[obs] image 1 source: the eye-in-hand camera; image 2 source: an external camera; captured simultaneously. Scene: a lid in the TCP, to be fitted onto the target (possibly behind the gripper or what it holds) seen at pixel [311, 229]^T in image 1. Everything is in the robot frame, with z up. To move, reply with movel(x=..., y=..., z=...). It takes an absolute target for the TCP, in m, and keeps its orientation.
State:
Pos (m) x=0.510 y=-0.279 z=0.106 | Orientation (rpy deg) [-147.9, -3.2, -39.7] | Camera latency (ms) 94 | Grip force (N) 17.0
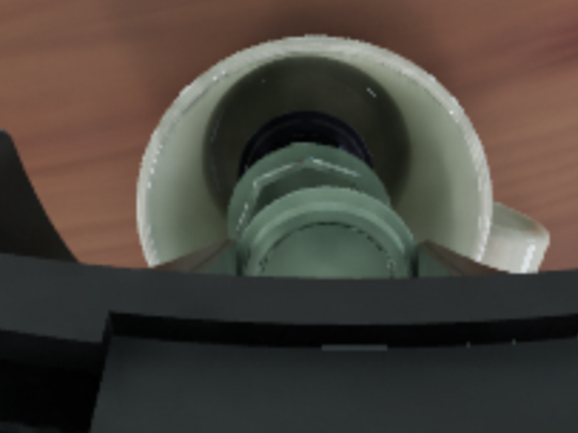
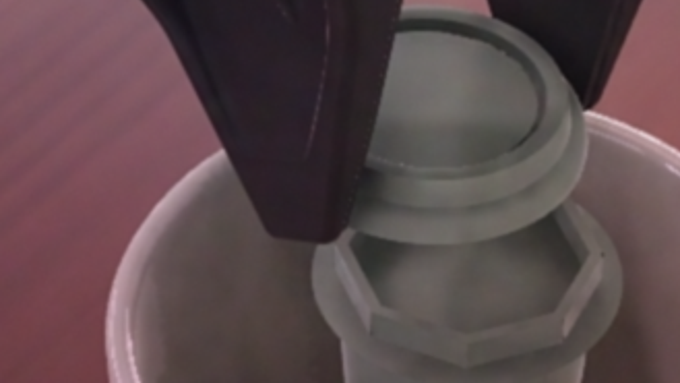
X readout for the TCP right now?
0.510 m
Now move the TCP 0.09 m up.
movel(x=0.510, y=-0.279, z=0.196)
